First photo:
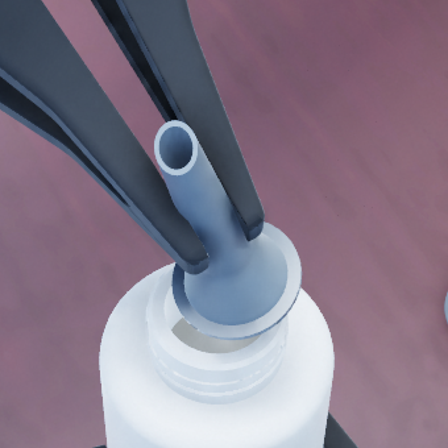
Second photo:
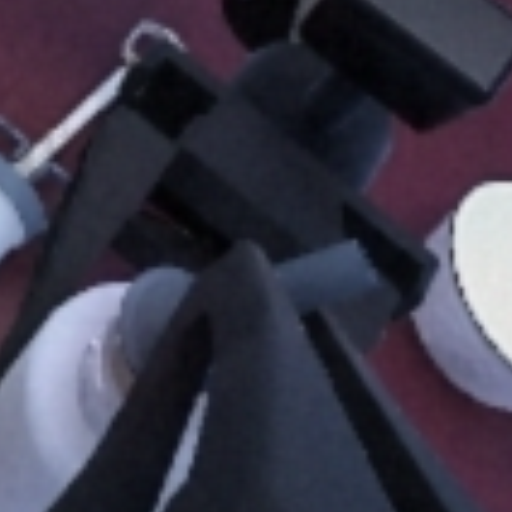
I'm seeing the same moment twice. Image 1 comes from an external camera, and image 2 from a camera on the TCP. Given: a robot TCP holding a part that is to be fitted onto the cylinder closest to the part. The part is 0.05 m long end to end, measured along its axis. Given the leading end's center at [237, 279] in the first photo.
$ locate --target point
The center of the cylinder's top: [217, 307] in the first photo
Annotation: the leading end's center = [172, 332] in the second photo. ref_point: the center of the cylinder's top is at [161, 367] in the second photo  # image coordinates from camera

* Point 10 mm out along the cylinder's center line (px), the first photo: [217, 276]
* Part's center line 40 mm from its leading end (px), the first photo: [186, 171]
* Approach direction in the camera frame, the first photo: [0.03, 0.51, 0.86]
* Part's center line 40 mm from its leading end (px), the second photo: [330, 275]
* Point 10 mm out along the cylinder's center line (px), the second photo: [181, 351]
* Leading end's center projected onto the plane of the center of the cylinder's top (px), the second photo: [153, 349]
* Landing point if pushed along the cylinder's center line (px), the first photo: [236, 310]
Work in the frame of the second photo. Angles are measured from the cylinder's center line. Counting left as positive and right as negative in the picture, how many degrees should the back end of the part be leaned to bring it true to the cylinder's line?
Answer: 13.8°
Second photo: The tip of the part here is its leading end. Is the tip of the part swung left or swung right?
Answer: It's swung left.
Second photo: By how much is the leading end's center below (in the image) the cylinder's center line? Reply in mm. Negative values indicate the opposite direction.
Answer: -3
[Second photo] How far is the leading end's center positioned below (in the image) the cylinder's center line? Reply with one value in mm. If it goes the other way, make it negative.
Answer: -3
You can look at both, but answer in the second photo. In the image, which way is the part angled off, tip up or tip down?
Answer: Tip up
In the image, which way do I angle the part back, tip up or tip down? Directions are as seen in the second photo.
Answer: Tip down
